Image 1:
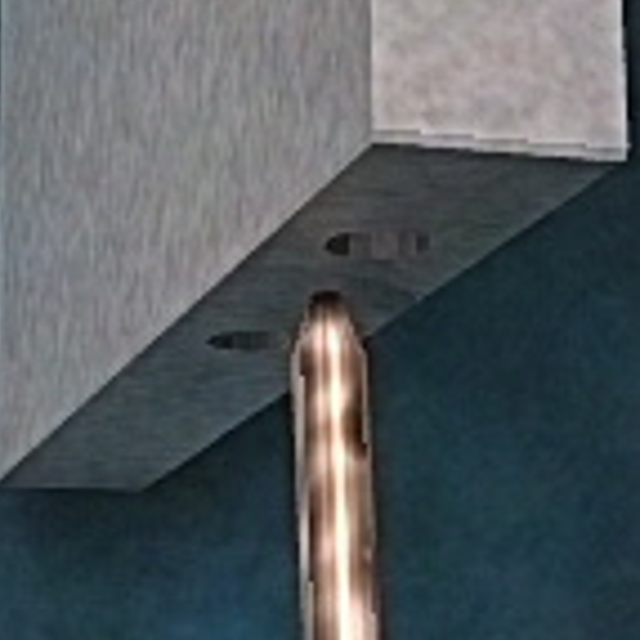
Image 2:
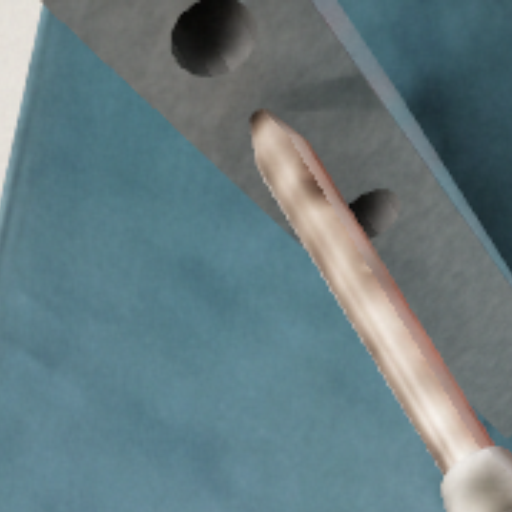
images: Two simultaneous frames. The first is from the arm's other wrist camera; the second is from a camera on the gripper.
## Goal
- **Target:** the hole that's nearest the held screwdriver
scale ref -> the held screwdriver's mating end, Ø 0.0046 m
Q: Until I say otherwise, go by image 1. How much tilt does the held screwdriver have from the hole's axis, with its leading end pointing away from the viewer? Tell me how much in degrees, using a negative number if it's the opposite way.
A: 5.2
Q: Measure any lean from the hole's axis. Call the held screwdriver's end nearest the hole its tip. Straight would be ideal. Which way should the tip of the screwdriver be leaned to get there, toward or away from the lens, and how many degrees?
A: Toward the lens, 5.2°
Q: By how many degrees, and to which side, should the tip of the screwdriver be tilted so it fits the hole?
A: 1.8° to the right
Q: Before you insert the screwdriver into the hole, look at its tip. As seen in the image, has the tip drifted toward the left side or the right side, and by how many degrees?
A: The left side, 1.8 degrees
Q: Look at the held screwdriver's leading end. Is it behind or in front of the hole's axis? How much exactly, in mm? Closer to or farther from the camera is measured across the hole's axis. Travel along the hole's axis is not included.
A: Behind, 6 mm
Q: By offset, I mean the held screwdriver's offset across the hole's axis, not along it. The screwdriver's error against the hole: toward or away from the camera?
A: Away
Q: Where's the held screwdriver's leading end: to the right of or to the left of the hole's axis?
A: Left
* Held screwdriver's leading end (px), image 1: (325, 297)
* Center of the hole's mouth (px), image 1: (378, 244)
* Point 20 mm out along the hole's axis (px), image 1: (385, 579)
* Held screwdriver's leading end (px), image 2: (261, 120)
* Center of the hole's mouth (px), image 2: (214, 38)
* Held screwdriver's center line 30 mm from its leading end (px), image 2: (450, 429)
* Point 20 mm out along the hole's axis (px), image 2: (360, 270)
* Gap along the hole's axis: 2 mm
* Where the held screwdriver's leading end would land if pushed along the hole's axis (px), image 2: (250, 102)
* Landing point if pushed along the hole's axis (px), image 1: (325, 270)
